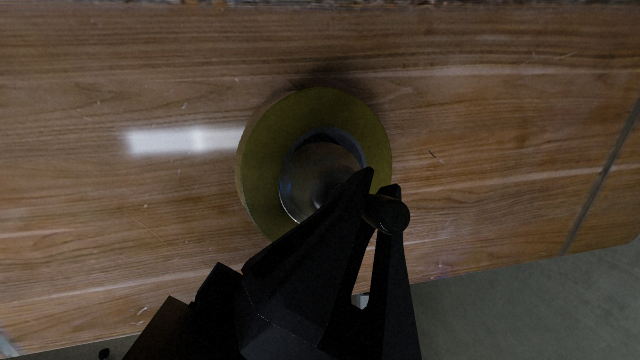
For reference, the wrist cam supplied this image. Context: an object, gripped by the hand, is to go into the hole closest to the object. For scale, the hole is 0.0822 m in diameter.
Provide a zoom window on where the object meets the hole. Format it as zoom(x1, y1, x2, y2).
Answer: zoom(240, 40, 560, 360)
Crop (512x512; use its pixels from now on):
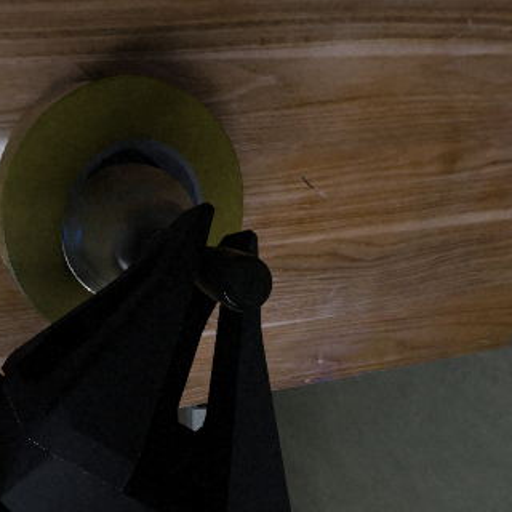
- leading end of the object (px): (132, 233)
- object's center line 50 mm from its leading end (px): (157, 244)
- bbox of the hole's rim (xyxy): [74, 146, 197, 284]
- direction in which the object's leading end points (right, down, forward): [-0.20, -0.07, 0.98]
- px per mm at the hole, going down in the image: 1.7
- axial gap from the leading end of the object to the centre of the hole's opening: 1.0 cm
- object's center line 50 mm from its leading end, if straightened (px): (182, 254)
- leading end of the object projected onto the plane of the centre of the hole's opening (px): (124, 230)

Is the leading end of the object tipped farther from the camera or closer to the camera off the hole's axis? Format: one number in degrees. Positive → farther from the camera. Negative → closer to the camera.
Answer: 15

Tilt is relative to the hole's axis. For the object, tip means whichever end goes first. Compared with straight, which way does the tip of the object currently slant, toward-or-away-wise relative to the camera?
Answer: Away from the camera

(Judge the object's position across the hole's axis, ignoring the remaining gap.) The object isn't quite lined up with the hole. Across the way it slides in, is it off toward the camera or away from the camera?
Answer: toward

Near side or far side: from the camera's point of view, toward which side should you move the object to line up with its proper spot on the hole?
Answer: Far side
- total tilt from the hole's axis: 15°
